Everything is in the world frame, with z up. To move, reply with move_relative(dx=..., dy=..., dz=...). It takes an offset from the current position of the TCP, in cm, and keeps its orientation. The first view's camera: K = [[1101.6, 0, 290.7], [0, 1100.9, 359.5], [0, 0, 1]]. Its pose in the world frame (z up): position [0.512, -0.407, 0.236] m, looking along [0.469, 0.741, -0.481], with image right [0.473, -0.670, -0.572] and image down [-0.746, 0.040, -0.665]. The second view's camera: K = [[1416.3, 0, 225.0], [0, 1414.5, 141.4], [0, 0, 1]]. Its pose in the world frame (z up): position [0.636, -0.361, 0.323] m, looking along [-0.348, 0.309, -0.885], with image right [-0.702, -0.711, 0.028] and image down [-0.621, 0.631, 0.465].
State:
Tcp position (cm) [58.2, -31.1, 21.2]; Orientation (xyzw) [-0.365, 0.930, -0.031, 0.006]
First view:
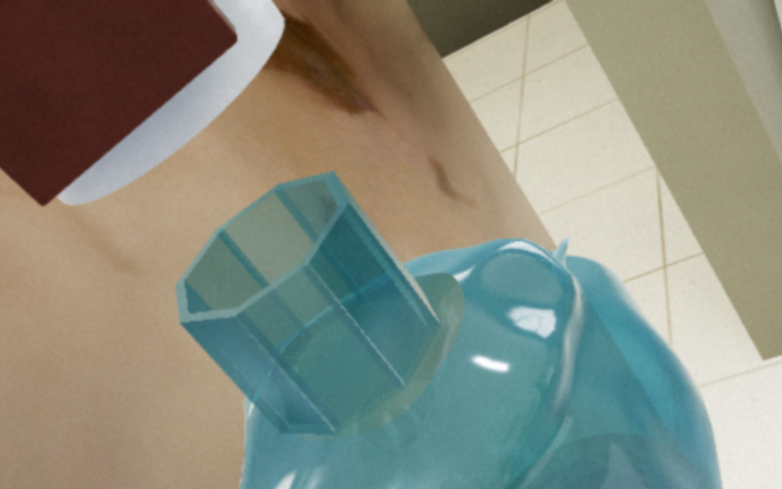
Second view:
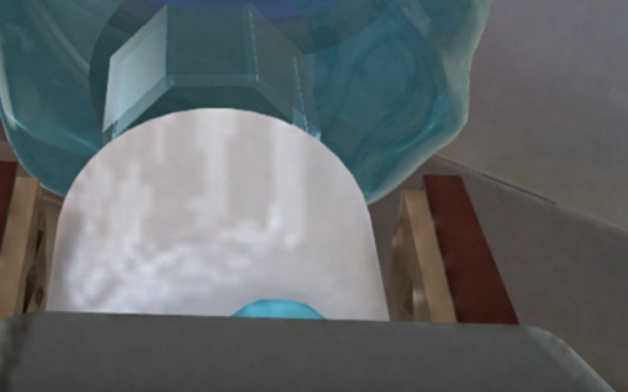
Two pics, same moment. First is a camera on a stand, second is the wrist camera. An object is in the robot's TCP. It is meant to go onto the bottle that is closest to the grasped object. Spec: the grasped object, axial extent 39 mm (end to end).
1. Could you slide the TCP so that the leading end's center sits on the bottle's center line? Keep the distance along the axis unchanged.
move_relative(dx=-0.2, dy=0.1, dz=0.0)
